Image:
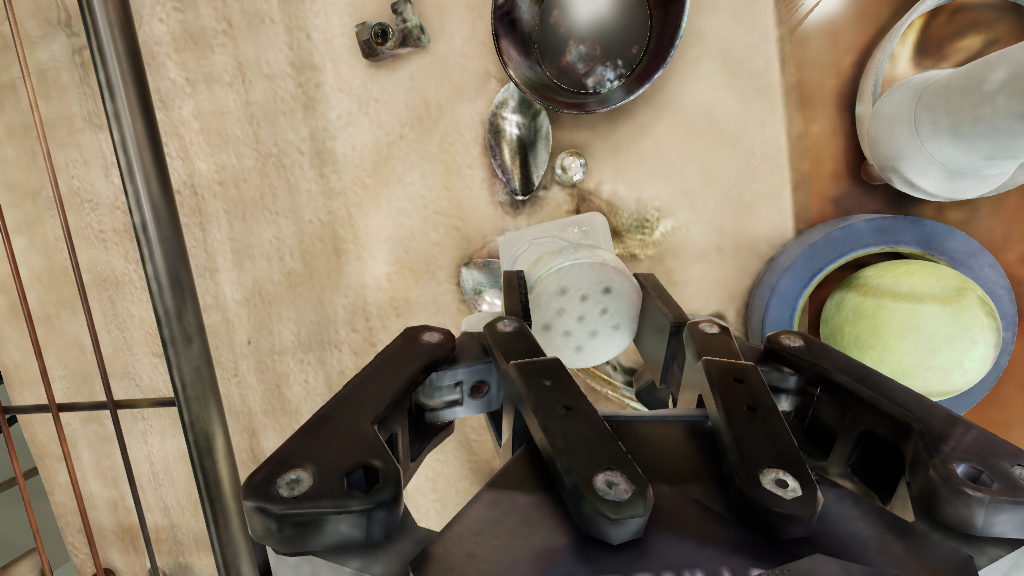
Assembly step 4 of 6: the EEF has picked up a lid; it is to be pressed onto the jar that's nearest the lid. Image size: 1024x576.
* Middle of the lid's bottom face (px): [573, 296]
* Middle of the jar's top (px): [547, 284]
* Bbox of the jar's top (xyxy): [501, 237, 594, 330]
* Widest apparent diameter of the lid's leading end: 118 px
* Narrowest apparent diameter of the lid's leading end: 103 px
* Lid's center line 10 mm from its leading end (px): [578, 309]
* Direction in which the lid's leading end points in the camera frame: [-0.06, -0.40, 0.92]
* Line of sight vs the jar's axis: 13°
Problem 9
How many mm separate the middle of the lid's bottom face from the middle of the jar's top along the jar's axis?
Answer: Unclear from nearly end-on: about 0 to 14 mm. A look from the side would help.
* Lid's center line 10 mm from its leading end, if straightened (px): [570, 302]
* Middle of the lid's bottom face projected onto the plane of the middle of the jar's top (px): [576, 291]
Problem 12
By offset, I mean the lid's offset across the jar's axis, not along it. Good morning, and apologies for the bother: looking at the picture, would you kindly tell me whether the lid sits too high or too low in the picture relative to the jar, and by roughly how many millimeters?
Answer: Too low, by 2.1 mm
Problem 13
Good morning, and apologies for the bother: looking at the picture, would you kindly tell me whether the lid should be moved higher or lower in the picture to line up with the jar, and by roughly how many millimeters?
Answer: Higher, by 2.1 mm
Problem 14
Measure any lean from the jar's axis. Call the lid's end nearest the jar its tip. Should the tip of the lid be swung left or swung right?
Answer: It should be swung right.
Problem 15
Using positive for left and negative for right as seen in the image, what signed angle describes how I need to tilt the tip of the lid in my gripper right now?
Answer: -15°
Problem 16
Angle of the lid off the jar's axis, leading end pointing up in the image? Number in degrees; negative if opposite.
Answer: 13
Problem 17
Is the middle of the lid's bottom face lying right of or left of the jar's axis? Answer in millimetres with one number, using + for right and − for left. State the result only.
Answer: 10.7
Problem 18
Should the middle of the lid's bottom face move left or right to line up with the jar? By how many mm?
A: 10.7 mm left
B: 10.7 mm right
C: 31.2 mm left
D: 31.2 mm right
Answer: A
